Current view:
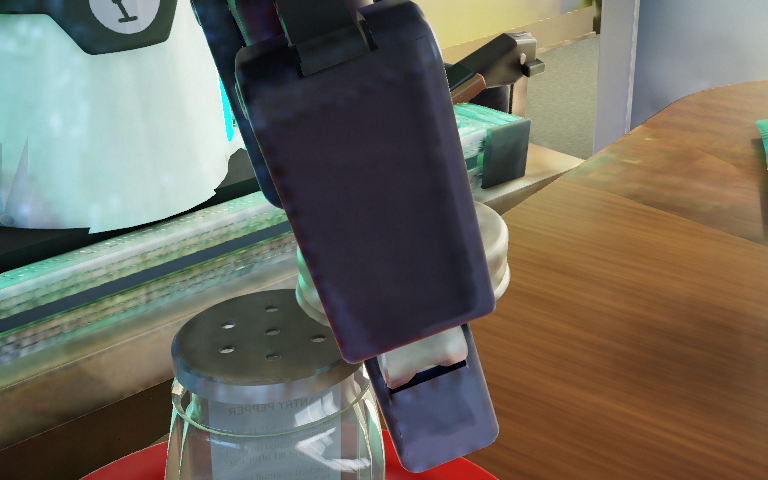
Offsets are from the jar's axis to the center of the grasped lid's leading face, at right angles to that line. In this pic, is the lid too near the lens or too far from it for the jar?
Too far
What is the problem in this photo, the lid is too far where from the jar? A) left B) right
B
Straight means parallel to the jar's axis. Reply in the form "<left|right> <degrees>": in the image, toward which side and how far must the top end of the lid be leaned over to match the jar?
right 1.6
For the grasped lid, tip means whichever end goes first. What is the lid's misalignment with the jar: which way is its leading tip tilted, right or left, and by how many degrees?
Right, 1.6 degrees
